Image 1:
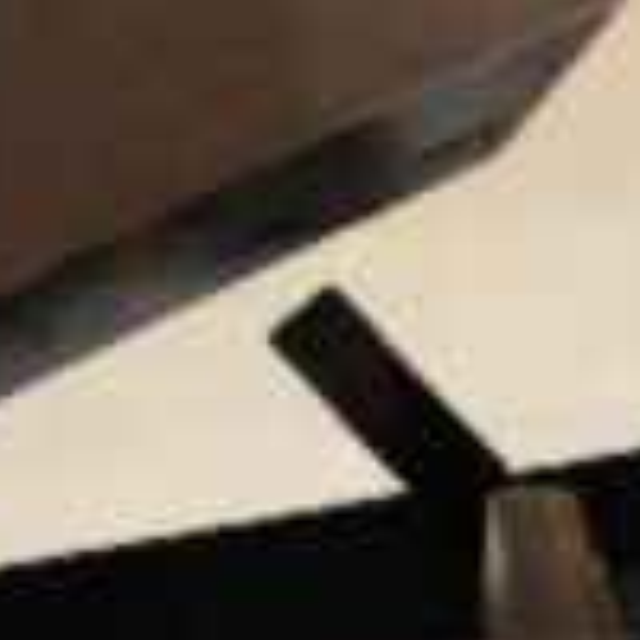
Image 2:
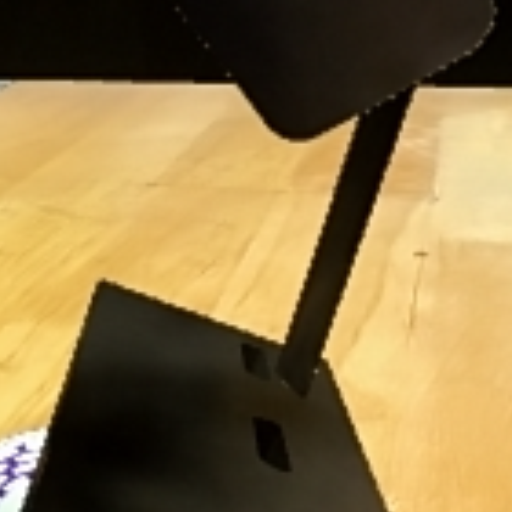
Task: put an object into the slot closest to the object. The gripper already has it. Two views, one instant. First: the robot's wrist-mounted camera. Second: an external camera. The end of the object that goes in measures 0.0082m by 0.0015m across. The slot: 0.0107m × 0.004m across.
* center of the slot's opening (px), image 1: [252, 242]
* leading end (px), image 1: [295, 307]
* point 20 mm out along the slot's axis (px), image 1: [363, 435]
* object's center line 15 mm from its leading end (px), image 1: [413, 429]
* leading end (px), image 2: [288, 387]
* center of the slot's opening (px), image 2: [271, 443]
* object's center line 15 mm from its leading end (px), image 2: [331, 254]
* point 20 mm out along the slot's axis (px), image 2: [350, 288]
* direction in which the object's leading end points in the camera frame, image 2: [-0.28, 0.93, 0.24]
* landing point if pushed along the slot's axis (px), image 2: [261, 439]
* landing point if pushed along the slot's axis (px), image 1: [255, 238]
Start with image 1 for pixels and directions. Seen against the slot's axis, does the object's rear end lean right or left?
right
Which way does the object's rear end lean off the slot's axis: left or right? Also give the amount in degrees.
14° right
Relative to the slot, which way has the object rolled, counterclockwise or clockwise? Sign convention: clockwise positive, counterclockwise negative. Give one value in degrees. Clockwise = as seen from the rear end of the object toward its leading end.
-12
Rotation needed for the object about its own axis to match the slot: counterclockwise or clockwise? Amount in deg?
12° clockwise
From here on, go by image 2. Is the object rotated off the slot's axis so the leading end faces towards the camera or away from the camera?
towards
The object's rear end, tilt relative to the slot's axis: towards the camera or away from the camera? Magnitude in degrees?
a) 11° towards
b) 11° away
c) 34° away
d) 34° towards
b
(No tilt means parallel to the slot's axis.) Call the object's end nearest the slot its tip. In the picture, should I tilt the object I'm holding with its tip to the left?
Yes
